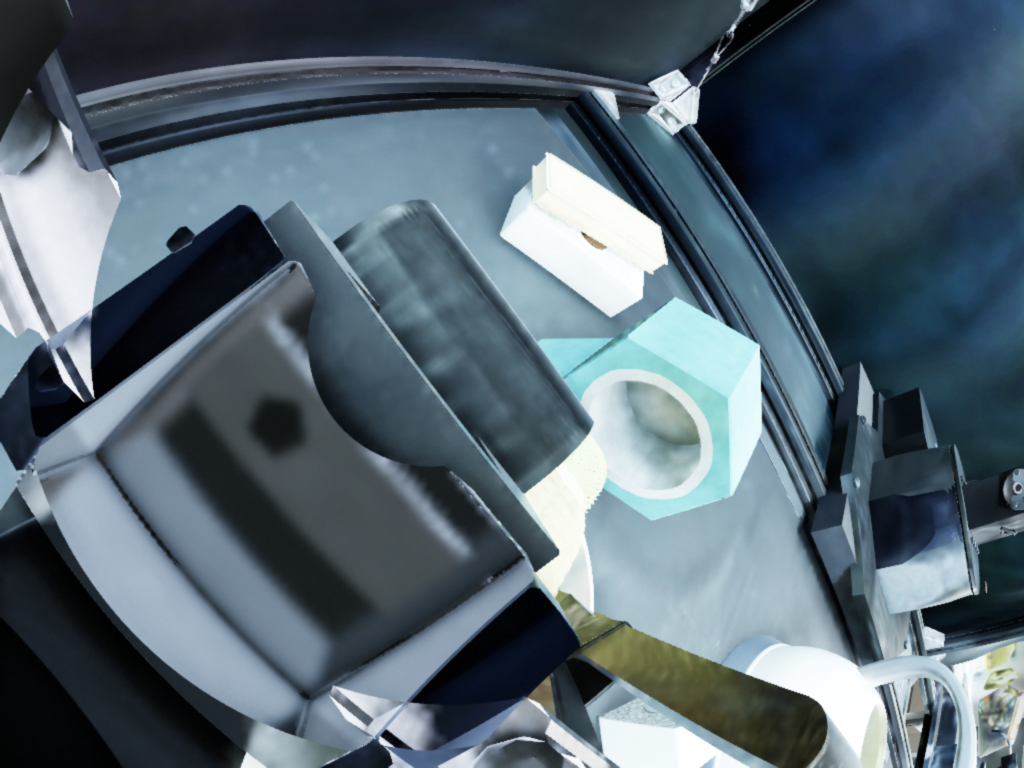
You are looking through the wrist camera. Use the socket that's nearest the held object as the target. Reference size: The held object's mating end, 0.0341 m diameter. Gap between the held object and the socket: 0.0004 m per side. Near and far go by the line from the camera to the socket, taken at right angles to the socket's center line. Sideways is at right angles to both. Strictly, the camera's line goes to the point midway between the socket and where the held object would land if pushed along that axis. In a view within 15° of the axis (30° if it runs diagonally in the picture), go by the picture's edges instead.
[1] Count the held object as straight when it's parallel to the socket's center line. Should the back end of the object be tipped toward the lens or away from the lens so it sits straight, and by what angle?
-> Away from the lens, 3°
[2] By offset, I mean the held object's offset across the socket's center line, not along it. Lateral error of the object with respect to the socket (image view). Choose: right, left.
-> Left
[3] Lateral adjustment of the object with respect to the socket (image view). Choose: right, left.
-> Right
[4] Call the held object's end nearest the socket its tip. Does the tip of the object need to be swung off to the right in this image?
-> Yes.
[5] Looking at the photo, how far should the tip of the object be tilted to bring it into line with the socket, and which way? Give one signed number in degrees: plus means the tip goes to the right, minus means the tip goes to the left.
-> 4°
